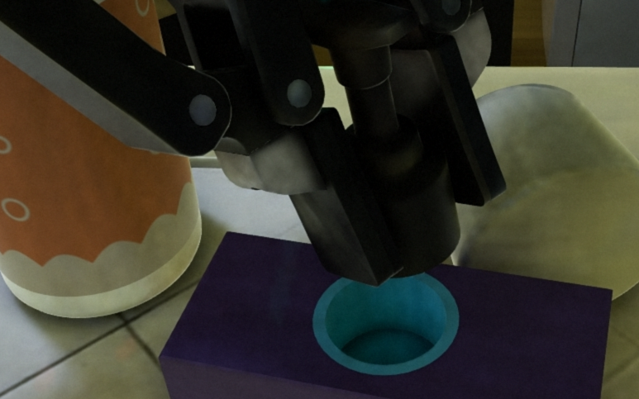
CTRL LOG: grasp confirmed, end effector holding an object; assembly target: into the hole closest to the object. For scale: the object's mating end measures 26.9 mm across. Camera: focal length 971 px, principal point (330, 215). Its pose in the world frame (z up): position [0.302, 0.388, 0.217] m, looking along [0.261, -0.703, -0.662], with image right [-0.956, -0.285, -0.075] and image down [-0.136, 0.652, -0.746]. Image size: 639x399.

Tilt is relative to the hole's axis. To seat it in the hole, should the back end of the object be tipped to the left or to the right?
right

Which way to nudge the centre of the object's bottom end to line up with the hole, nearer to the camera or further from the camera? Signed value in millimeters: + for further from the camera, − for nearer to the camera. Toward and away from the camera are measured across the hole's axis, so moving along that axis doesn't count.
2.3

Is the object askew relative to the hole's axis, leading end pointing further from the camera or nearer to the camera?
Nearer

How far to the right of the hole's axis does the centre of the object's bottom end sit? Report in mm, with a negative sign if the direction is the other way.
4.4

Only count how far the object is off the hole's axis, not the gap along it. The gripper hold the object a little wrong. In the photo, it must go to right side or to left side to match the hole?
Left side

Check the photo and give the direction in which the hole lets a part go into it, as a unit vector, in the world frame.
[0.00, 0.00, -1.00]

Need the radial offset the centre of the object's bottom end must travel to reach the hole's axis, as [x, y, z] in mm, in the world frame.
[4.9, -1.0, 0.0]

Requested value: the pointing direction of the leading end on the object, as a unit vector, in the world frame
[-0.12, 0.02, -0.99]

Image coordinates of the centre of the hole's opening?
(385, 317)

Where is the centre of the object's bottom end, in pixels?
(401, 238)

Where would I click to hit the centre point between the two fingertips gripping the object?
(416, 234)

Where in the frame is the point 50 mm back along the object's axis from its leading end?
(364, 41)

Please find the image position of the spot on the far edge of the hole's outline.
(384, 273)

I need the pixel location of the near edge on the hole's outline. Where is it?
(387, 364)

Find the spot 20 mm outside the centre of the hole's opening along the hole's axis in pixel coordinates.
(382, 258)

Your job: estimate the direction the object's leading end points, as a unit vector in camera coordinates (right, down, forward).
[0.18, 0.77, 0.61]

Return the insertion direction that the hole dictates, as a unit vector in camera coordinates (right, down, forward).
[0.07, 0.75, 0.66]

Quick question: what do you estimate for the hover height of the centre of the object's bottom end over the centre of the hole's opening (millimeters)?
28.1 mm

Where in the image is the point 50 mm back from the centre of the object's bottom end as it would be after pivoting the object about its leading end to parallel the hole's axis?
(393, 45)

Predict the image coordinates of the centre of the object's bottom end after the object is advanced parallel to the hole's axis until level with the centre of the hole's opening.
(404, 323)

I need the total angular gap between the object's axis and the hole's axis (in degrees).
7 degrees
